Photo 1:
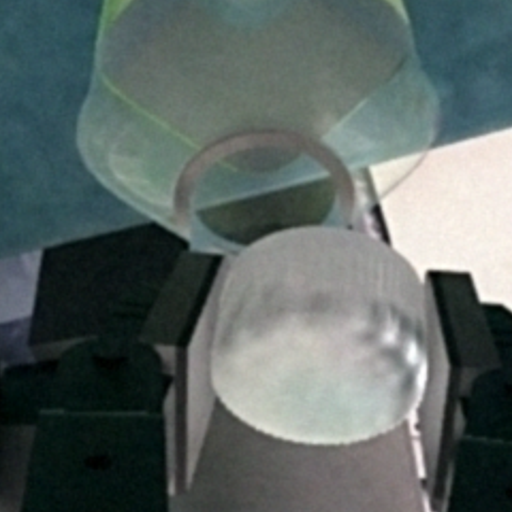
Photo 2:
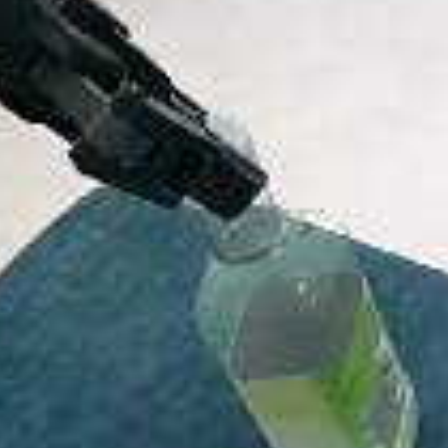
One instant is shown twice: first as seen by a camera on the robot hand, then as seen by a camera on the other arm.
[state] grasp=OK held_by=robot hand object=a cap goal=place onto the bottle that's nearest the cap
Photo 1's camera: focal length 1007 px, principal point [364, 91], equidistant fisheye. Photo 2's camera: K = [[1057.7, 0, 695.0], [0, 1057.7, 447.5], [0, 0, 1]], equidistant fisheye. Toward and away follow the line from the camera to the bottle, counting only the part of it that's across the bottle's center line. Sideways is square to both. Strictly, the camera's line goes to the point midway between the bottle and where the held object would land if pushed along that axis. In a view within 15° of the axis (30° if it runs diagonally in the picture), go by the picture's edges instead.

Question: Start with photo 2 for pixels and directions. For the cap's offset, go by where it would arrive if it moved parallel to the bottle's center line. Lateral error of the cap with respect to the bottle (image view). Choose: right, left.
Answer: Left

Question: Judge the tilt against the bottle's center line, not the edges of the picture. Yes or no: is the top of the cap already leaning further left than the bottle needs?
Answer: no

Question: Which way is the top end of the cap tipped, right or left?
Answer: It's tipped right.

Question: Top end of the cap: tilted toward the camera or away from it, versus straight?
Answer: Toward

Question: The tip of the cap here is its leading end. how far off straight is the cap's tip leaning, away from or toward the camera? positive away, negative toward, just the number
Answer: +9°

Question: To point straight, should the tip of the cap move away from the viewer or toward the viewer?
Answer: toward

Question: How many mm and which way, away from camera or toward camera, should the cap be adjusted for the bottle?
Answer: 8 mm toward the camera.
